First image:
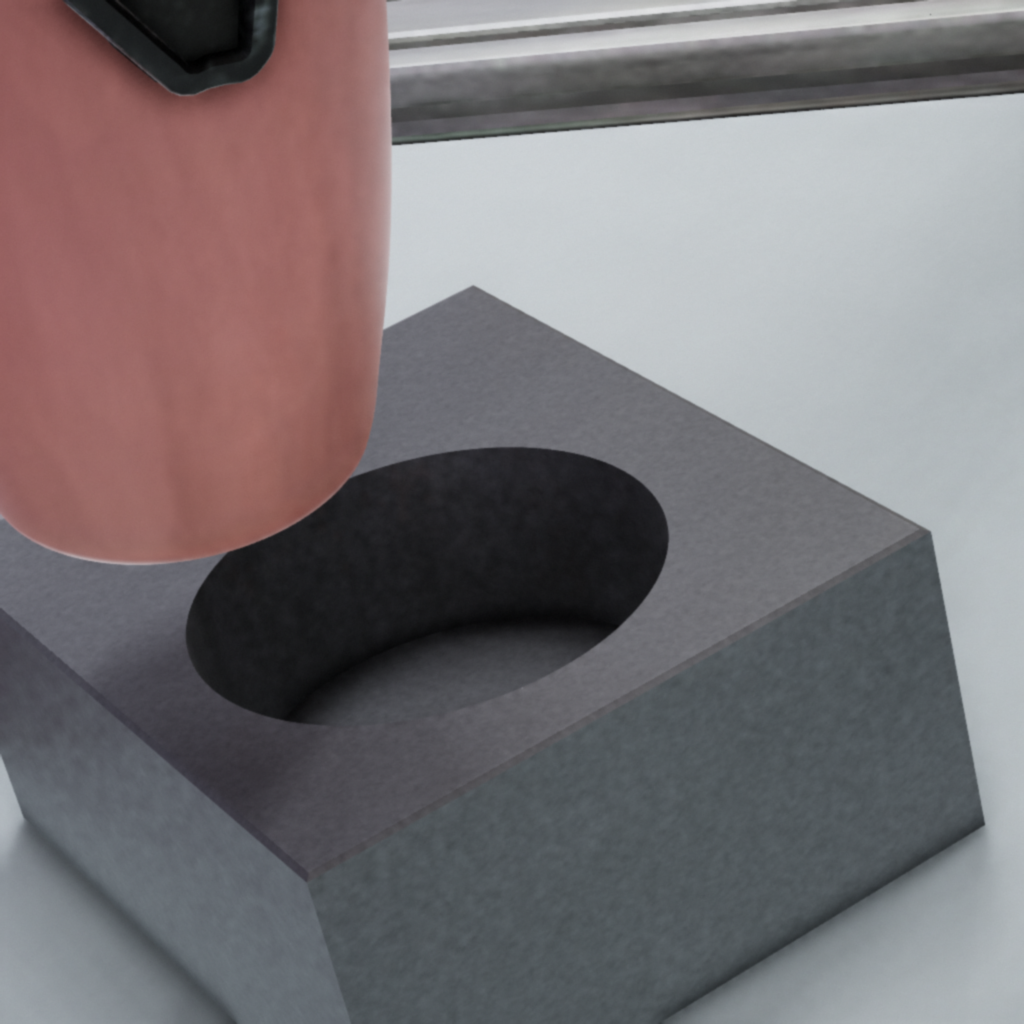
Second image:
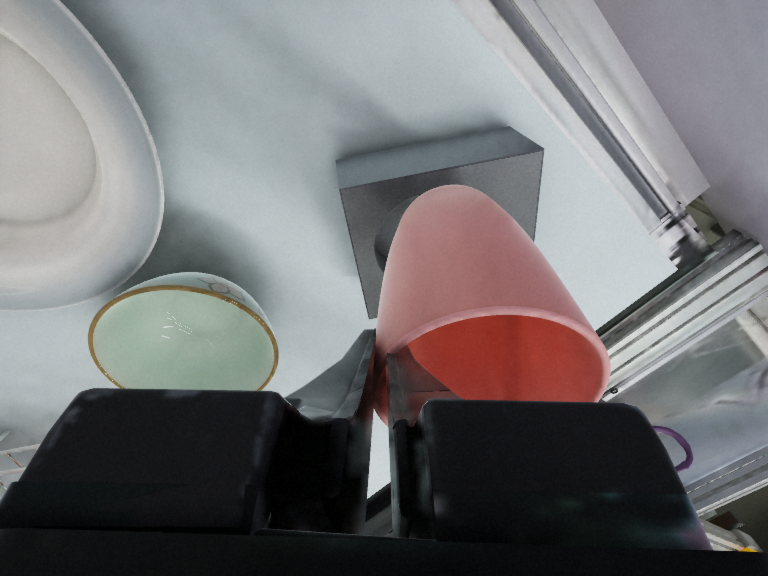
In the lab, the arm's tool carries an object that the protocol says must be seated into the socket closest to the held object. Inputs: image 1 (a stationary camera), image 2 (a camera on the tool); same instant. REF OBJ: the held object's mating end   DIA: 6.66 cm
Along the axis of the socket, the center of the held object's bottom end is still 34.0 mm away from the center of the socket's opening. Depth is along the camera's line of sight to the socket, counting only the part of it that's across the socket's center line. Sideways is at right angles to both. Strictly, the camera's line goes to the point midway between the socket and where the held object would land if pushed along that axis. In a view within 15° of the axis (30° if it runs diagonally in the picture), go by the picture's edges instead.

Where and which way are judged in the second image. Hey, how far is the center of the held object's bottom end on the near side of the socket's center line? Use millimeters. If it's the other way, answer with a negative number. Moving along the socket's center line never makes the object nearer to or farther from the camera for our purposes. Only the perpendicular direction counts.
+24.6

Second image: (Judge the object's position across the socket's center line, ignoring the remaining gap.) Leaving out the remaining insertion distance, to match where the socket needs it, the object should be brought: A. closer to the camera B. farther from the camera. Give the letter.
B

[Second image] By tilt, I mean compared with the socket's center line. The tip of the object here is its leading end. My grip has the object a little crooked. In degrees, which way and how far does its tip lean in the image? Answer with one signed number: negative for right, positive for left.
-9°

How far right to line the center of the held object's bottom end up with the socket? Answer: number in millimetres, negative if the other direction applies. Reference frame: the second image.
-14.6

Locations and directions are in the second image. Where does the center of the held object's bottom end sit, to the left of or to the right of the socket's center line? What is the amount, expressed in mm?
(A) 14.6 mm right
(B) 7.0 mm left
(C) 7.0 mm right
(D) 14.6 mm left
A
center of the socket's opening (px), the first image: [425, 578]
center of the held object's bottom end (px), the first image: [180, 450]
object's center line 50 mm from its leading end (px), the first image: [116, 141]
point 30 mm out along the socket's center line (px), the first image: [377, 401]
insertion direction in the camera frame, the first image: [0.22, 0.84, 0.50]
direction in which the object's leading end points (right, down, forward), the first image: [0.10, 0.79, 0.61]
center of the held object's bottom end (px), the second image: [448, 229]
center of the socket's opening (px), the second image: [428, 244]
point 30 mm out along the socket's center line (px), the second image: [439, 269]
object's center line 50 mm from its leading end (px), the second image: [461, 288]
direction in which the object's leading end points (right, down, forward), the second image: [0.01, -0.64, 0.77]
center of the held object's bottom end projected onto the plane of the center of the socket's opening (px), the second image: [433, 203]
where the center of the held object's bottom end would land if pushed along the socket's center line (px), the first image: [242, 651]

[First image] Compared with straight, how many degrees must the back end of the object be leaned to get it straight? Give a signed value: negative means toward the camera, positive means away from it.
+8°

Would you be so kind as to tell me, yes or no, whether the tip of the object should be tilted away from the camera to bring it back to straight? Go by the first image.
No
